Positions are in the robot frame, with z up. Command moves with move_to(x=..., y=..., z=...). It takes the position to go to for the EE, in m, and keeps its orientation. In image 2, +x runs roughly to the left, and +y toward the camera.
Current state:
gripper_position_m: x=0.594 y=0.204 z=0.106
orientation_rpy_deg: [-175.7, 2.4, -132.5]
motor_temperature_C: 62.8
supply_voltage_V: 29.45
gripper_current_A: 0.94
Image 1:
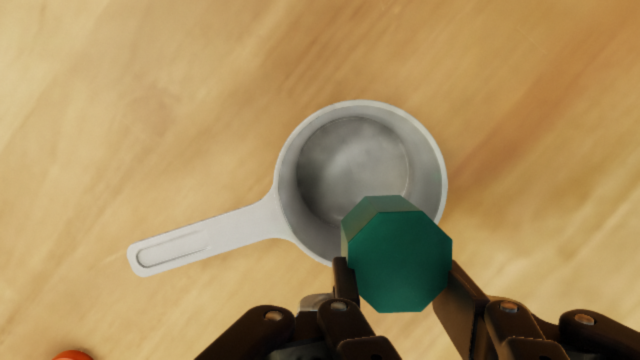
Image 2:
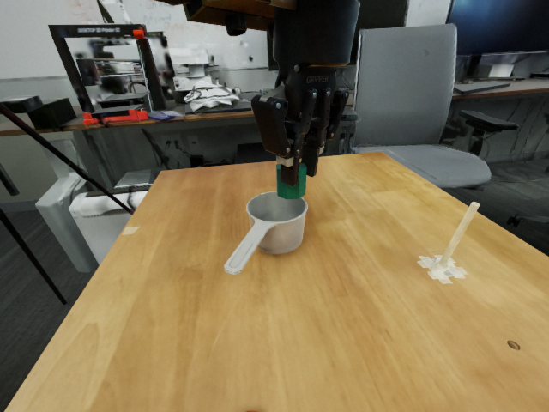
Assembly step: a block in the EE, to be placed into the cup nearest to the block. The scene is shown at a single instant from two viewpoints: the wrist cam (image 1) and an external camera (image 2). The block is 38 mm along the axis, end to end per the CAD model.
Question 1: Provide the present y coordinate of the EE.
0.204
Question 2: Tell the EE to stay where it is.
move_to(x=0.594, y=0.204, z=0.106)
